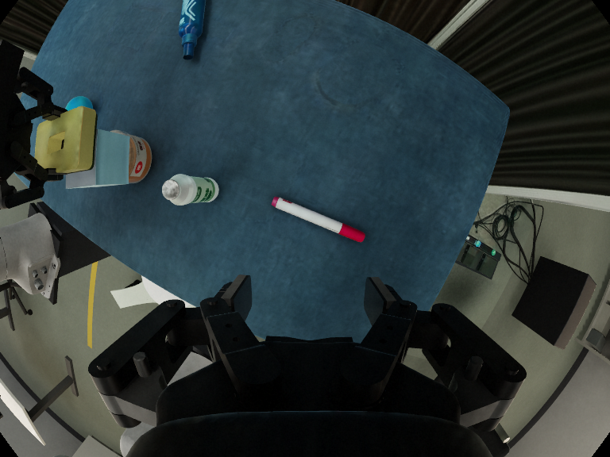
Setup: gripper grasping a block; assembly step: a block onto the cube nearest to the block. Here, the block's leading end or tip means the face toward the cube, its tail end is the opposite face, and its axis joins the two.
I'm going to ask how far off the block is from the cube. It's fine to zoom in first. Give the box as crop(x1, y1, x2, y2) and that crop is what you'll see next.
crop(10, 70, 170, 230)
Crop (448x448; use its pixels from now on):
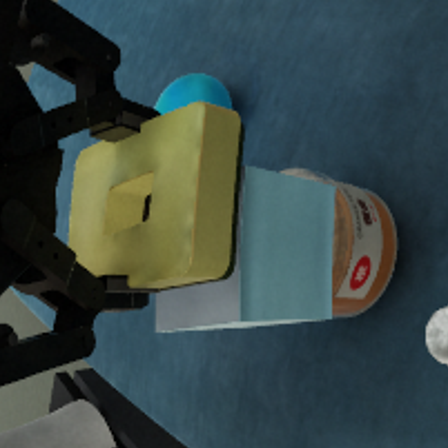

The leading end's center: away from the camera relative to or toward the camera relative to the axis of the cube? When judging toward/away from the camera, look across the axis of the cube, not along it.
away

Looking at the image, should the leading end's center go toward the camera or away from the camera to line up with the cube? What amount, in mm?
toward, 5 mm

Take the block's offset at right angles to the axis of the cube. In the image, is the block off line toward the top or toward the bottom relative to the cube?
Toward the top

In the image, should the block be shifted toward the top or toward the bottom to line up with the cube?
Toward the bottom

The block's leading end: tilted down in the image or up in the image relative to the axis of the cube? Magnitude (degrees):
0 deg

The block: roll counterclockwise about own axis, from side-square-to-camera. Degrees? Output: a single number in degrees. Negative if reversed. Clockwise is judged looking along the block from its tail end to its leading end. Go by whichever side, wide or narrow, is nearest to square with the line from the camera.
12

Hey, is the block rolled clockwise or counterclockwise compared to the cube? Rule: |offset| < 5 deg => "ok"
ok

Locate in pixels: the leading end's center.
(167,215)

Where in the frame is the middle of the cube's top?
(194,252)

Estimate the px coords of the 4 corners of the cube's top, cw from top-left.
(158,190), (245,163), (240,322), (154,333)

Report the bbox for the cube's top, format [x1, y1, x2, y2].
[154, 163, 245, 333]

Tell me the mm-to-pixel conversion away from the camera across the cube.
1.2

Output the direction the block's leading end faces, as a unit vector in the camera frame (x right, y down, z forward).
[0.01, -0.16, 0.99]

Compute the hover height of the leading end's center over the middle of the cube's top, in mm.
17 mm

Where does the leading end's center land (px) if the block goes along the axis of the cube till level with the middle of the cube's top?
(193,218)

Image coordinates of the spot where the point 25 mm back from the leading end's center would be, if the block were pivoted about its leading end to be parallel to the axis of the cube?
(127,210)
